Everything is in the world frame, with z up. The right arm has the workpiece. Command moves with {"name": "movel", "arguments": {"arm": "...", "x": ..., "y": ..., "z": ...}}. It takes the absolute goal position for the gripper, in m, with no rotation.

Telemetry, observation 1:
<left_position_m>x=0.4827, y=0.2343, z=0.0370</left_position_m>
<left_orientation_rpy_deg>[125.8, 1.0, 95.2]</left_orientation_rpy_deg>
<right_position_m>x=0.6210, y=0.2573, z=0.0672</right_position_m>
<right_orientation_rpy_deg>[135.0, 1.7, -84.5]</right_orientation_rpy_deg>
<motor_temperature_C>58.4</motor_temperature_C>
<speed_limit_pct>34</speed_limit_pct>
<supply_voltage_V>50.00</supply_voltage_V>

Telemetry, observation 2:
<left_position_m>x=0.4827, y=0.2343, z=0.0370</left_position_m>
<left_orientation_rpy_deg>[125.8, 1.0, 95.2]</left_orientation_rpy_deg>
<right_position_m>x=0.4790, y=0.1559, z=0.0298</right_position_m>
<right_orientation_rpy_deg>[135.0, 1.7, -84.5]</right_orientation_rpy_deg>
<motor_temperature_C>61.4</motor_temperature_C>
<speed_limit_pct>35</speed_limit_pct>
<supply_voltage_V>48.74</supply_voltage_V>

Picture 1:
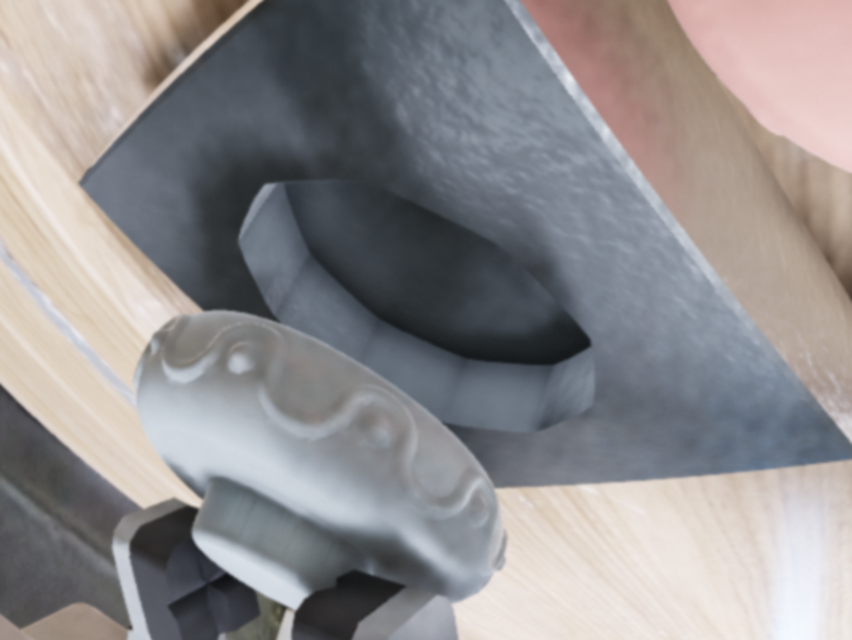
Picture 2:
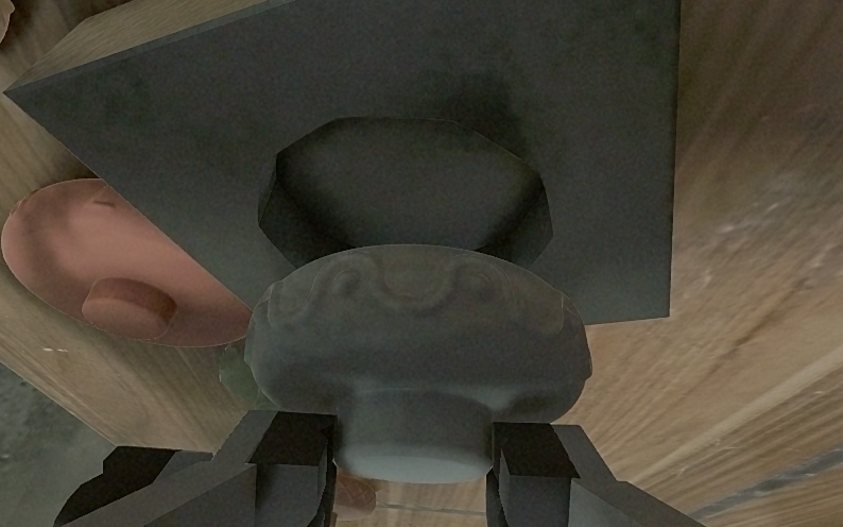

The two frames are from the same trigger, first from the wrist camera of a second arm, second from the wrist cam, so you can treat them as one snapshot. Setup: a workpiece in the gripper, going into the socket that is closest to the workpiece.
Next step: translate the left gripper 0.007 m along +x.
{"name": "movel", "arguments": {"arm": "left", "x": 0.4897, "y": 0.2343, "z": 0.0370}}
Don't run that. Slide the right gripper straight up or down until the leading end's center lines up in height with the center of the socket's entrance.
{"name": "movel", "arguments": {"arm": "right", "x": 0.4790, "y": 0.1559, "z": 0.0095}}
